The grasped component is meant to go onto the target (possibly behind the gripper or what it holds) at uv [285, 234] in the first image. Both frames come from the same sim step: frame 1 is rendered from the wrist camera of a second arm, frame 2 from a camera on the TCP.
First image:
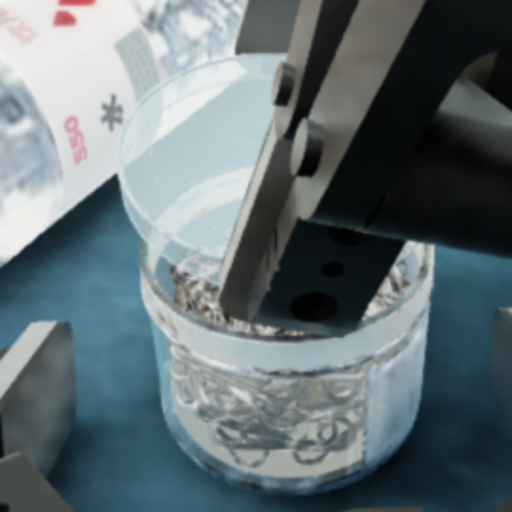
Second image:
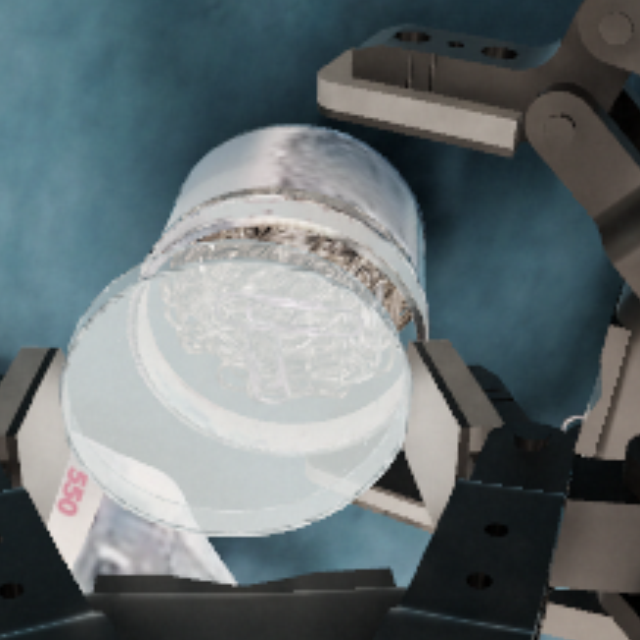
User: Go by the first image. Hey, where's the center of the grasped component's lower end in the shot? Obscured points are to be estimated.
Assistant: (280, 168)
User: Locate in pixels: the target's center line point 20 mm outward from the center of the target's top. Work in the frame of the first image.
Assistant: (283, 146)
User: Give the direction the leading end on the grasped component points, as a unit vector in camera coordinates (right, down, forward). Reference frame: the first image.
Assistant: [-0.04, 0.78, 0.63]
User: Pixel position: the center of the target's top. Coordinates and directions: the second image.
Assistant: (275, 349)
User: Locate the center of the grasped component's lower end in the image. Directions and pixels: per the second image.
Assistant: (235, 391)
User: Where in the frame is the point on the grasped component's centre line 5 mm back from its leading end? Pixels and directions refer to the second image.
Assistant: (236, 408)
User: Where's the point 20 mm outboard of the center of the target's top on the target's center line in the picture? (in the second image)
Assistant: (259, 422)
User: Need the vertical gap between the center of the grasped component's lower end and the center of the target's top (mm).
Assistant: 11.8
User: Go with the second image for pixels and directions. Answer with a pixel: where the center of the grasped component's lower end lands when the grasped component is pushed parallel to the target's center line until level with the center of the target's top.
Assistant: (246, 350)
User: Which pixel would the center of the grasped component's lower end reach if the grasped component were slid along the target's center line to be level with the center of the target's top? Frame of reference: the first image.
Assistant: (281, 217)
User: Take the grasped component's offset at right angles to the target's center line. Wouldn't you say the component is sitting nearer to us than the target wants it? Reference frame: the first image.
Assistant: No
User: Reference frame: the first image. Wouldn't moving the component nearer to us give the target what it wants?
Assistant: Yes
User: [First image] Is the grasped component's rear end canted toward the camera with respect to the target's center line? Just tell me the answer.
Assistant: yes
